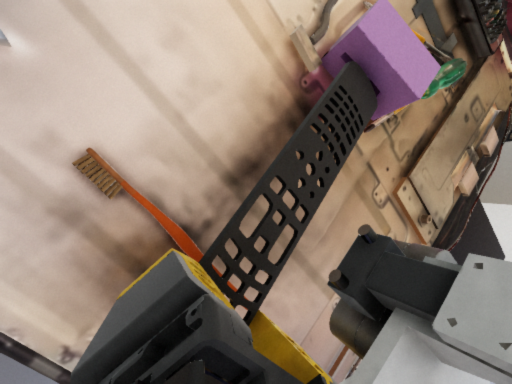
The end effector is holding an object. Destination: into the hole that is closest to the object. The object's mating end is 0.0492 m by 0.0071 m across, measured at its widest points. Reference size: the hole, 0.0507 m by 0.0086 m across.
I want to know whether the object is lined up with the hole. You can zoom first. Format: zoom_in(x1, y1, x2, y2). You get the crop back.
zoom_in(230, 0, 450, 220)
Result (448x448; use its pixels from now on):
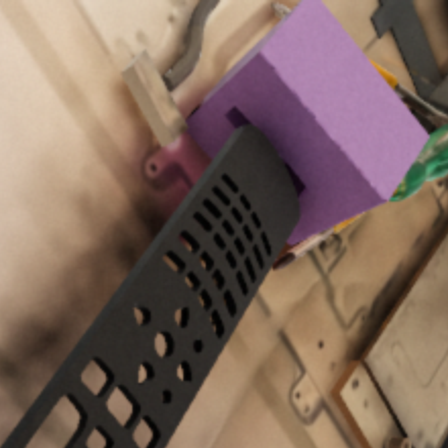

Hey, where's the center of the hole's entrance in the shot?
(267, 153)

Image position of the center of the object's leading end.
(276, 164)

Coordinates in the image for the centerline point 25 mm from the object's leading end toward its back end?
(253, 198)

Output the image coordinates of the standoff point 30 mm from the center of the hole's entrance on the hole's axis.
(234, 196)

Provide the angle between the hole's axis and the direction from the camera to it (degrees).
44

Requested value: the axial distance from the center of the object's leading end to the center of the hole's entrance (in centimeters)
0.32

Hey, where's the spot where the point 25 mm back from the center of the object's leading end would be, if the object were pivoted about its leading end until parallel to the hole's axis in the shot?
(248, 201)

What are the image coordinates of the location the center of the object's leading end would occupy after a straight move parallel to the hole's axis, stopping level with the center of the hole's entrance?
(279, 159)

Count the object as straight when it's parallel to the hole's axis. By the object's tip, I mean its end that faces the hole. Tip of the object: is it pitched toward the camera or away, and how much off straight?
Away, 7°

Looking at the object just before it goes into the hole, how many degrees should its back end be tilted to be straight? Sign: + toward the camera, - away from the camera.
-7°

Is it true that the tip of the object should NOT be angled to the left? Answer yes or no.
yes

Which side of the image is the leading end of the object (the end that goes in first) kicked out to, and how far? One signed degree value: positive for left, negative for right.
3°

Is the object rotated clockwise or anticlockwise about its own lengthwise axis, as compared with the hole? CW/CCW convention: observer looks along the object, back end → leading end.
clockwise

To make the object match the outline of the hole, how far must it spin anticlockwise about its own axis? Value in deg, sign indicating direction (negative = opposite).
13
